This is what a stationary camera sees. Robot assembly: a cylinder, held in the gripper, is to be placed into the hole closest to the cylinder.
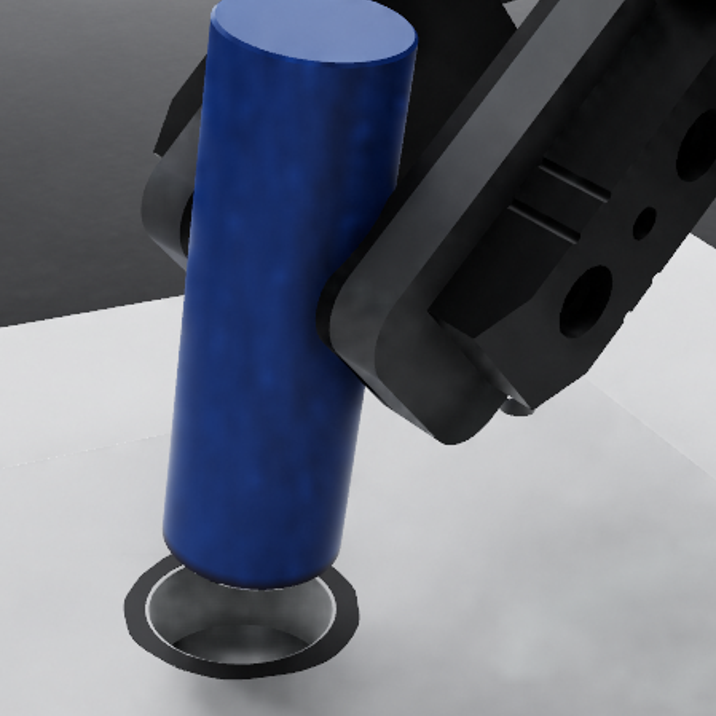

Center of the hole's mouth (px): [241, 606]
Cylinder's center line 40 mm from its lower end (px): [302, 129]
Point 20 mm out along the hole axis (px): [242, 415]
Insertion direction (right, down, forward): [-0.03, 0.90, 0.43]
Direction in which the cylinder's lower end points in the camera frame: [-0.13, 0.87, 0.48]
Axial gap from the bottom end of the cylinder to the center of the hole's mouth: 8.5 mm
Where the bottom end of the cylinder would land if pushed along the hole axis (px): [251, 616]

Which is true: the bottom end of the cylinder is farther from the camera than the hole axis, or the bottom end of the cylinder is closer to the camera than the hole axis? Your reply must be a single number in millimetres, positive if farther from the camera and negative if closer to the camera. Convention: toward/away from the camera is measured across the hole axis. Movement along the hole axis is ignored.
-1.7

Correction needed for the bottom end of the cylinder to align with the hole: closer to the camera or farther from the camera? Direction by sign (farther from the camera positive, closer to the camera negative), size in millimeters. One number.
1.7

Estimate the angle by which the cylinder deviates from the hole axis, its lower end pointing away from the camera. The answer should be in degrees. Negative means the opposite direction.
4

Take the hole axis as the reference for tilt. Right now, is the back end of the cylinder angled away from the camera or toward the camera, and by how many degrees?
Toward the camera, 4 degrees

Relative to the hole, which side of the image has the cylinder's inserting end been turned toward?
Left

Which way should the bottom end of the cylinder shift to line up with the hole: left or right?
Left
